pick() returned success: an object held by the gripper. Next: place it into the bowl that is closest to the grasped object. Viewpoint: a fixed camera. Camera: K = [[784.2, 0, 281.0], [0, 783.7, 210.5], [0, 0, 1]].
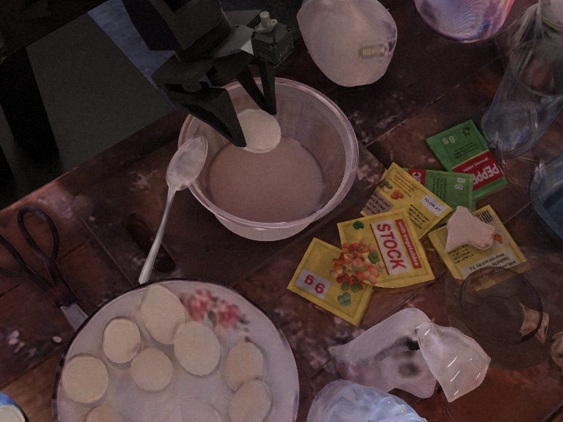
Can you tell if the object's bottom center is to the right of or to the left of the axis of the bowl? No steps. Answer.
Left

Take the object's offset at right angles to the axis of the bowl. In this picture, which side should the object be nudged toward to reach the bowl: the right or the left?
It should be nudged toward the right.

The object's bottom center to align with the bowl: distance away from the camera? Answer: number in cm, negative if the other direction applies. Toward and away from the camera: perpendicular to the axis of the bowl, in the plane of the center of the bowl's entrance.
-0.82

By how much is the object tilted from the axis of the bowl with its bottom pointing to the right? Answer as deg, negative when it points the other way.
0
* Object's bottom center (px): (255, 131)
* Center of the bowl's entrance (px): (268, 148)
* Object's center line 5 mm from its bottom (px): (255, 128)
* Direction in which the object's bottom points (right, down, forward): [-0.07, 0.47, 0.88]
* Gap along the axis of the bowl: 1.43 cm
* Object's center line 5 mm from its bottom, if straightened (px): (255, 128)
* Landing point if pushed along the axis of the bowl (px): (254, 140)
